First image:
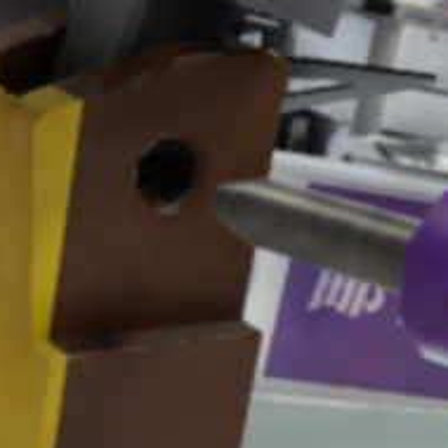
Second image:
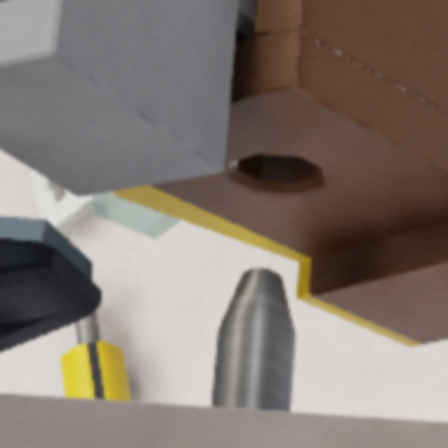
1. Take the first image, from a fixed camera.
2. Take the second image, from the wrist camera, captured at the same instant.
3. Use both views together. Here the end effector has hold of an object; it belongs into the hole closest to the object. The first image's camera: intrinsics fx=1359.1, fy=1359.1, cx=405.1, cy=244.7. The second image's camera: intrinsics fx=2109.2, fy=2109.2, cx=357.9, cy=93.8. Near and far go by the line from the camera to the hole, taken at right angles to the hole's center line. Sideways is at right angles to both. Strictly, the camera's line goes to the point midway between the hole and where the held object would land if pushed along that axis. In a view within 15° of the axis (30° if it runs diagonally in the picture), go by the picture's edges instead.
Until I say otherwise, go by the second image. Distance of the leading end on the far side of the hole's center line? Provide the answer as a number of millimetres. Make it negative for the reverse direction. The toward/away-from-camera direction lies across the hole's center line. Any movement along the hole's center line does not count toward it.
0.1
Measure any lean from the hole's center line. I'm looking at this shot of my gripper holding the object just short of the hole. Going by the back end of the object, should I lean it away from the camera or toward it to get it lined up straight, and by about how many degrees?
Away from the camera, 8°
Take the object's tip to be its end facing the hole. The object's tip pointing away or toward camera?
away
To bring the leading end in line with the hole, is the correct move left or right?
right
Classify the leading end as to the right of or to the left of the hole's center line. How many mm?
0.7 mm left
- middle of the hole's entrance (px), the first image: [169, 174]
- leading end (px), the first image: [222, 200]
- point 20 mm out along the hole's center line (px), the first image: [286, 236]
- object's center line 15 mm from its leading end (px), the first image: [329, 232]
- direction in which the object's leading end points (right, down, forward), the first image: [-0.76, -0.23, 0.60]
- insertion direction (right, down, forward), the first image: [-0.68, -0.34, 0.65]
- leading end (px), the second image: [261, 275]
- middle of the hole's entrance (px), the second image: [277, 173]
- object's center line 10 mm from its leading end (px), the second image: [253, 375]
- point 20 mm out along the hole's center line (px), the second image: [262, 380]
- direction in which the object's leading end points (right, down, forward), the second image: [0.05, -0.83, 0.55]
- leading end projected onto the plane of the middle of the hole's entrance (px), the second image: [269, 173]
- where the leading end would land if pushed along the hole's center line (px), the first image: [166, 170]
